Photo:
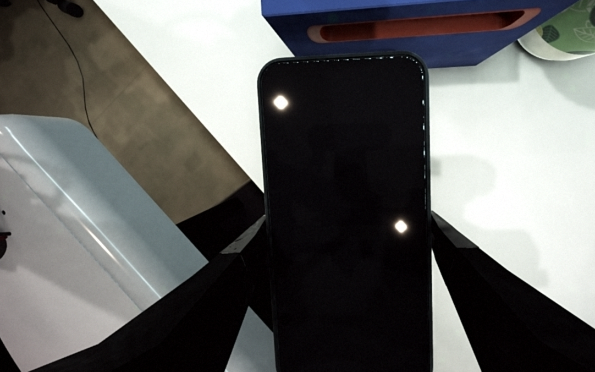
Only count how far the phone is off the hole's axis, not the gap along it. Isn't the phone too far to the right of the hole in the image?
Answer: No
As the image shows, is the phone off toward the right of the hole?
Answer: No
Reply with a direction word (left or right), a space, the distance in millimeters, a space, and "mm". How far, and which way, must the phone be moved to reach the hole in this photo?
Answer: right 33.8 mm
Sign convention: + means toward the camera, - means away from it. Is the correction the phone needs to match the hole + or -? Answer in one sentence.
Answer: The correction is +.
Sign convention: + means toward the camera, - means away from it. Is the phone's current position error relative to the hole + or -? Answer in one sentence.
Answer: The error is -.
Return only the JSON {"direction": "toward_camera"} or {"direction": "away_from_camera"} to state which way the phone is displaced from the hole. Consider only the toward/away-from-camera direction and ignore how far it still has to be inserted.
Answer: {"direction": "away_from_camera"}
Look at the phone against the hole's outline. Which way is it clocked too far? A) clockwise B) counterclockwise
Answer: A
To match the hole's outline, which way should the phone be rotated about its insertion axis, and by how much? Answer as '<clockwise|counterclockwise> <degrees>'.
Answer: counterclockwise 2
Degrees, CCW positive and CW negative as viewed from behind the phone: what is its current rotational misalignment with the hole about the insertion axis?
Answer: -2°
